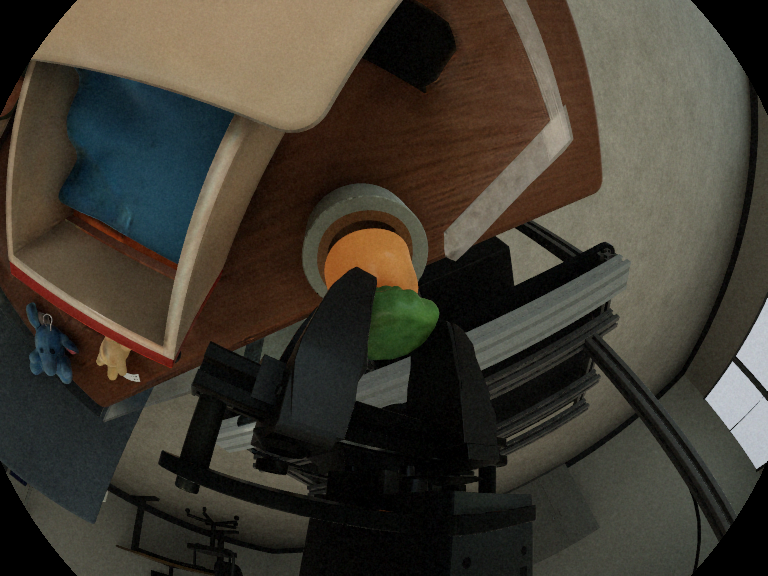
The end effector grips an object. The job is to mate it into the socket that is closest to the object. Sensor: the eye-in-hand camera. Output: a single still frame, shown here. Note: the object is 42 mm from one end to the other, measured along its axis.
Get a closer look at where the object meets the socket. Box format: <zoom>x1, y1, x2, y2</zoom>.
<zoom>280, 150, 550, 420</zoom>
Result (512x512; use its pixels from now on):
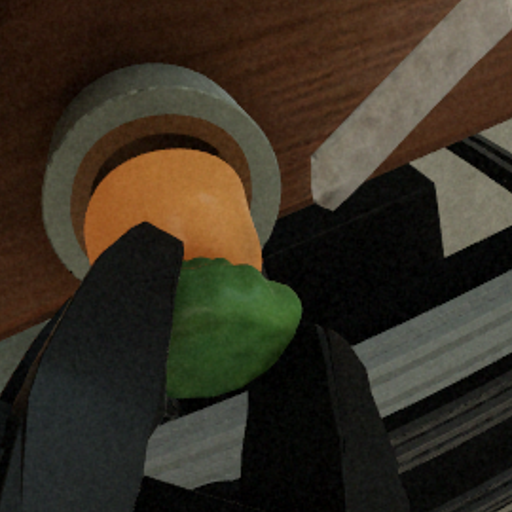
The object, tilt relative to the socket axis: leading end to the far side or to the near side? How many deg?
Near side, 8.5°
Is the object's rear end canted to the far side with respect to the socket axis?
Yes
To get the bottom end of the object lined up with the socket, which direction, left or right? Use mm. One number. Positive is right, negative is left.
0.5
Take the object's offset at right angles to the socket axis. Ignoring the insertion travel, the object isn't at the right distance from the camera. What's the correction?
Move it farther from the camera.
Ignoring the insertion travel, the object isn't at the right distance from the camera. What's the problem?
It's too close to the camera.
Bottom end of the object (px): (167, 221)
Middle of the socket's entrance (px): (164, 206)
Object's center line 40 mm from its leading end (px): (211, 352)
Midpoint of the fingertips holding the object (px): (204, 317)
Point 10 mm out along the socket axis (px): (169, 222)
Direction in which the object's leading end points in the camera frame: [-0.23, -0.62, 0.75]
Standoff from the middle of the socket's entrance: 23.9 mm
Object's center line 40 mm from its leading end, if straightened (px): (200, 330)
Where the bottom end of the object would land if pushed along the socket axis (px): (155, 181)
